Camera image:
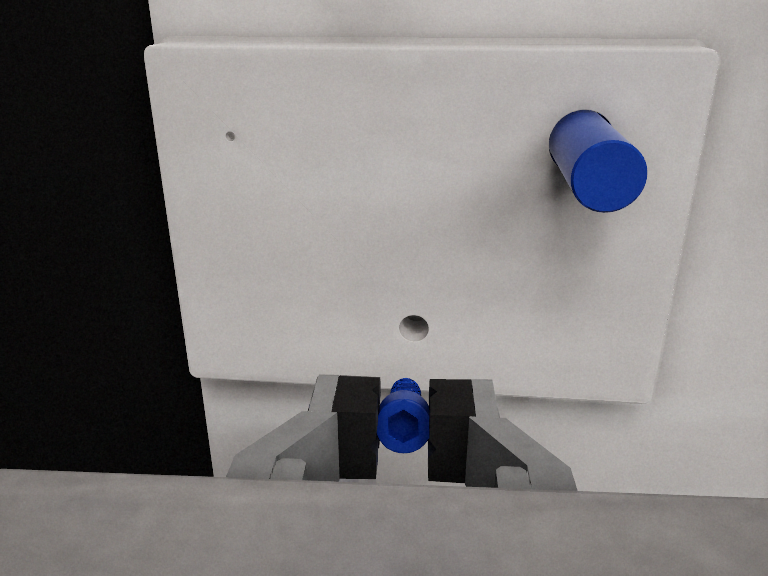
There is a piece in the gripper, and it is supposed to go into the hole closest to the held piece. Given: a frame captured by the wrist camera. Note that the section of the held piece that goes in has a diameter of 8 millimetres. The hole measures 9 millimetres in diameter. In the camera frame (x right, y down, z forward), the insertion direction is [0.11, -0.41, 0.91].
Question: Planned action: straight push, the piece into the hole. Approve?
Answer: Not yet. Tilt the piece's back end 18 deg further from the camera, pivoting on its leading end. Move the piece 1.7 mm nearer to the camera. Then guide it straight in.

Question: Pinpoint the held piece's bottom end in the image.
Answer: (405, 392)

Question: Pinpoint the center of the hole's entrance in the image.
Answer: (413, 328)

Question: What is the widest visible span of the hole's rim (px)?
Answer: 29 px

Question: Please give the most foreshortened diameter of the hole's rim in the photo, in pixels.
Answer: 26 px

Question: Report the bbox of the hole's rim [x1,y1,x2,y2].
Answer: [399, 315, 428, 341]

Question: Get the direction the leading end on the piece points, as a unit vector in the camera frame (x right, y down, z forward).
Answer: [0.05, -0.11, 0.99]

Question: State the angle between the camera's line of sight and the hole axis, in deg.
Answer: 28 deg

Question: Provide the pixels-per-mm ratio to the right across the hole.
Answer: 3.2

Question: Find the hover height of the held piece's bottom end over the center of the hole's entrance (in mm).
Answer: 33.2 mm

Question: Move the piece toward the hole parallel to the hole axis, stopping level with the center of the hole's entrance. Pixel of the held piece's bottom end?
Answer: (414, 333)

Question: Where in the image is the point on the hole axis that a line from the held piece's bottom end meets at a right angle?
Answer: (405, 387)
